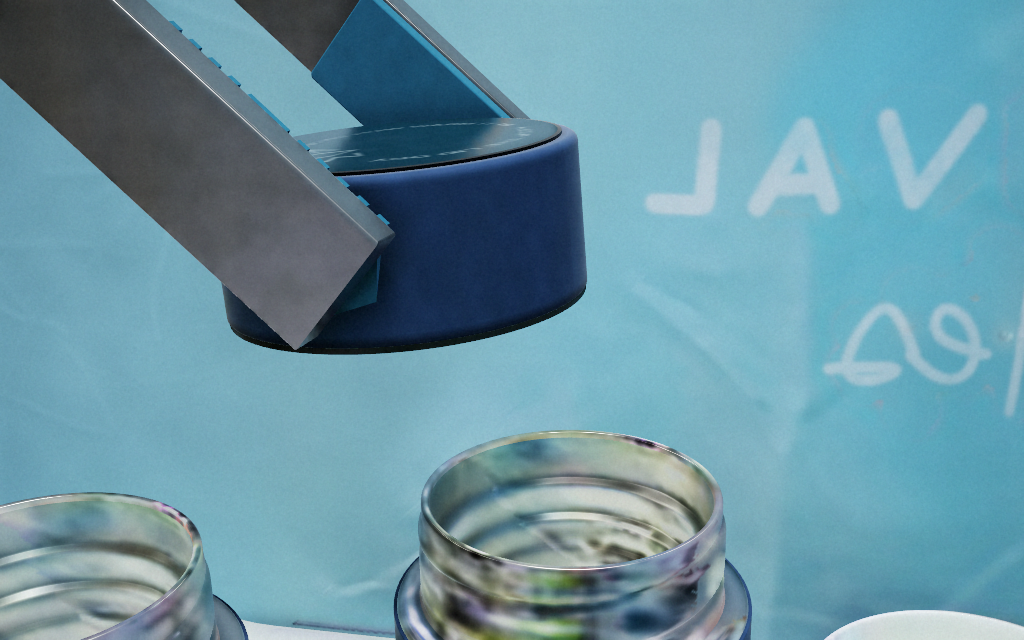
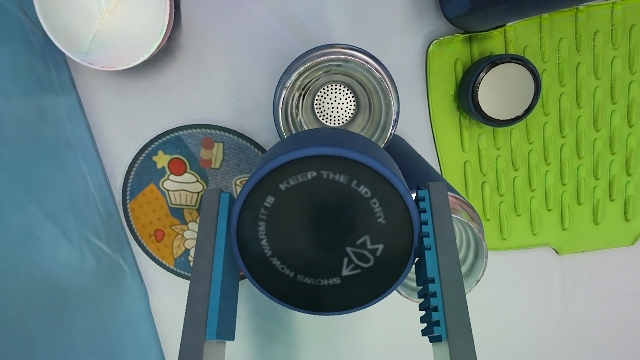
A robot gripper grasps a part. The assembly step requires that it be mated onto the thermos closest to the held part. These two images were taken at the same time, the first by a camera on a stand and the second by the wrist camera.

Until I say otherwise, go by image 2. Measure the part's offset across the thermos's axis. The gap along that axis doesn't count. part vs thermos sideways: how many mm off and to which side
4.0 mm, left
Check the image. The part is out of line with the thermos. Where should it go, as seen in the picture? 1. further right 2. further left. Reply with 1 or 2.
1
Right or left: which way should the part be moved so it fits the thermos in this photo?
right
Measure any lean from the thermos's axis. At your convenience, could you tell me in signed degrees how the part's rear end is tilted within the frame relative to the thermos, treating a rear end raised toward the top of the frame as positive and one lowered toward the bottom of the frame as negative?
-4°
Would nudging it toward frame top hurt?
No
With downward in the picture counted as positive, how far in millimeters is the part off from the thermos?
+31.9 mm
